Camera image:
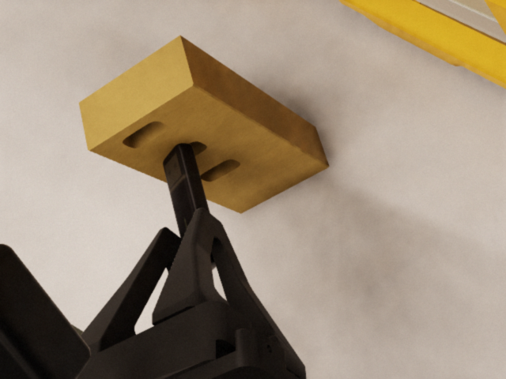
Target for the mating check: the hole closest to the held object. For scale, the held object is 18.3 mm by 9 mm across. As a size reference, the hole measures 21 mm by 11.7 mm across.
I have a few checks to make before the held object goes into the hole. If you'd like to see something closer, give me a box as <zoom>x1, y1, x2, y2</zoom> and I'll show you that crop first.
<zoom>100, 120, 230, 250</zoom>
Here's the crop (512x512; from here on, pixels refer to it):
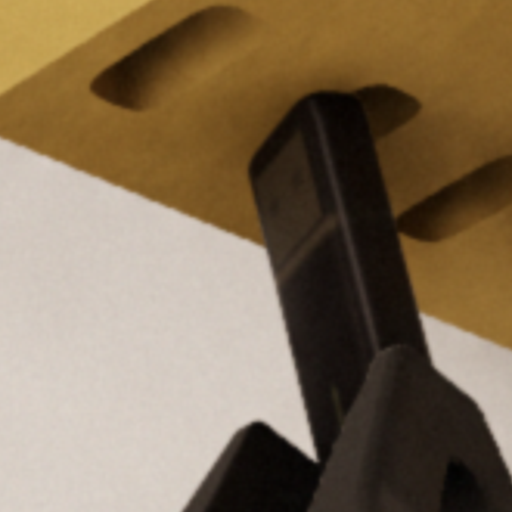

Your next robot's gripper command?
Turn the held object 24° clockwise, as seen from its tail end. Shift the held object 3.6 mm right and 5.2 mm farther from the camera. Then slide it straight in.

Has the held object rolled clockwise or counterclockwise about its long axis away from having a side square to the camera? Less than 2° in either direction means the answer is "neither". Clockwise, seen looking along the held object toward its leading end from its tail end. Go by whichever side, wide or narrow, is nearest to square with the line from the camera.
Clockwise

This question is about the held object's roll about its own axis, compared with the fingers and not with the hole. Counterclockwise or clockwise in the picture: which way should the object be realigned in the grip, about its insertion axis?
clockwise

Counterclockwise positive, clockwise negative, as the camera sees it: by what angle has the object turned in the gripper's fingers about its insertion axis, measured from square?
24°

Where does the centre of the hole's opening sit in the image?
(335, 133)

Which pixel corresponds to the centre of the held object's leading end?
(303, 128)

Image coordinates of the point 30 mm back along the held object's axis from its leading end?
(360, 356)

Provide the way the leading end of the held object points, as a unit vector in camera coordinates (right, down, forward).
[-0.26, -0.87, 0.42]

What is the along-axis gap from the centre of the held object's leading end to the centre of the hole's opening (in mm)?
1.3 mm

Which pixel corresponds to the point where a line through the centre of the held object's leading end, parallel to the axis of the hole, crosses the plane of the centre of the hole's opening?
(300, 119)
